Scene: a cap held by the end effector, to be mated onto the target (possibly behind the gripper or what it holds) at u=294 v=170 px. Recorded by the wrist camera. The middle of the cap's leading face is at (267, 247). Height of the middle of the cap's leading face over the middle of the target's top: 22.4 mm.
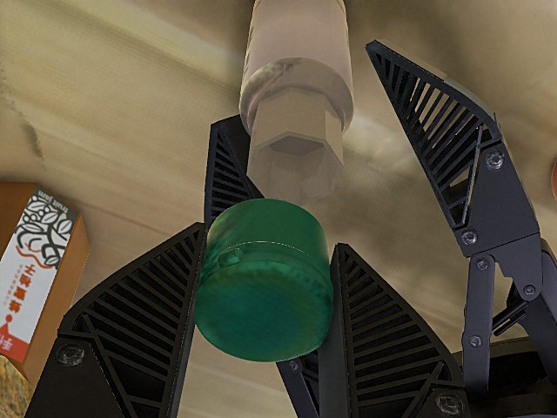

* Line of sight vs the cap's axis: 40 degrees
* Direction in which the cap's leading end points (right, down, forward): [0.03, -0.59, 0.81]
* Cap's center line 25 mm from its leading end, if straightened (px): (262, 321)
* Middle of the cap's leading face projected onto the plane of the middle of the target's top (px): (271, 193)
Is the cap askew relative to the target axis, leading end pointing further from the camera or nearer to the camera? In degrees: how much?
Further, 6 degrees
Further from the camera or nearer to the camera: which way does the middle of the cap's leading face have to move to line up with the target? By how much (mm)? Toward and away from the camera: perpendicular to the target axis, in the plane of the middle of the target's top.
Nearer, 8.9 mm
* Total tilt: 7 degrees
